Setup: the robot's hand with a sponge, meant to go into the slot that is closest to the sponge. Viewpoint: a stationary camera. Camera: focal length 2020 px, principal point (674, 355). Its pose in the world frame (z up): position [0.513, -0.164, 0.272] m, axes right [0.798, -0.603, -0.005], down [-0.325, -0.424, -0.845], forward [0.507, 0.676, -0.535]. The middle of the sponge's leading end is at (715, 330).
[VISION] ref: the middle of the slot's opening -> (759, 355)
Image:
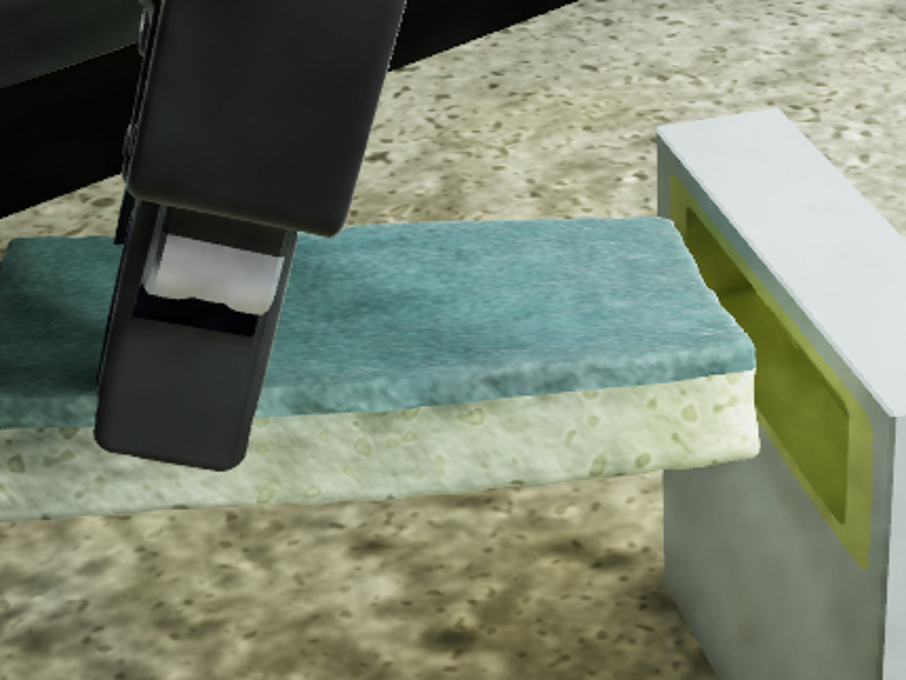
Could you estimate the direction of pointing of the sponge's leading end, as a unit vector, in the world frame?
[0.90, -0.43, -0.06]
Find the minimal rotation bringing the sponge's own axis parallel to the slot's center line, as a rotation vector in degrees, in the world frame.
[-1, -3, 8]
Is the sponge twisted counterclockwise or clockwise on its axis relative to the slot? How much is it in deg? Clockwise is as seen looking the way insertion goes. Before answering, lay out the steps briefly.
Across its leading end, its midline runs from (714, 382) to (716, 276)
Matched to the slot, that would run from (712, 378) to (718, 280)
So it's rolled about 10° counterclockwise
Answer: 10° counterclockwise
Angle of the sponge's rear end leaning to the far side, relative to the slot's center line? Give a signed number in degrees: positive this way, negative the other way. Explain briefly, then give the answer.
If it were straight, the sponge would be seen about 73° from end-on
It's seen about 77° from end-on
Its rear end leans 77 - 73 = 4° to the far side, so its leading end points to the near side
Answer: 4
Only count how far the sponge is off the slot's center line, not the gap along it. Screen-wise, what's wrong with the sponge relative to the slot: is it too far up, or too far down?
It's too far up on the screen.
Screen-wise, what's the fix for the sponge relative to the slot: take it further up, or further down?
Take it further down on the screen.
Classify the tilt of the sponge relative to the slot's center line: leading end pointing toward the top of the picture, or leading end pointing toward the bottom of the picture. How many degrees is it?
7° down
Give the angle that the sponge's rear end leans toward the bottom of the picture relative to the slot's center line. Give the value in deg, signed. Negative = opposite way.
-7
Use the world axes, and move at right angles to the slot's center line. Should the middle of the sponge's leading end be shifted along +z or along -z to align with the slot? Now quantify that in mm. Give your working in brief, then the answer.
Move toward the bottom of the picture ≈ 5.5 mm, along [-0.17, -0.53, -0.83]
Move to the far side ≈ 5.2 mm, along [0.25, 0.79, -0.56]
z: 5.5 × -0.83 + 5.2 × -0.56 = -7.5 mm
Answer: 7.5 mm -z
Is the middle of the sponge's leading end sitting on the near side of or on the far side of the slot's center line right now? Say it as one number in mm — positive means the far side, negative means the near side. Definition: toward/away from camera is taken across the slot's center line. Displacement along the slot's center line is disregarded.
-5.2
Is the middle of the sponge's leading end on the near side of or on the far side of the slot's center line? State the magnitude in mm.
5.2 mm to the near side
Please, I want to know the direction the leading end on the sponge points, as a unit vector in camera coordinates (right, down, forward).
[0.98, -0.06, 0.20]
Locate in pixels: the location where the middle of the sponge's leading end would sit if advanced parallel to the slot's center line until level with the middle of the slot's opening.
(762, 321)
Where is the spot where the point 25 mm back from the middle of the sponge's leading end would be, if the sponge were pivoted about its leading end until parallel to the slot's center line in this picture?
(571, 357)
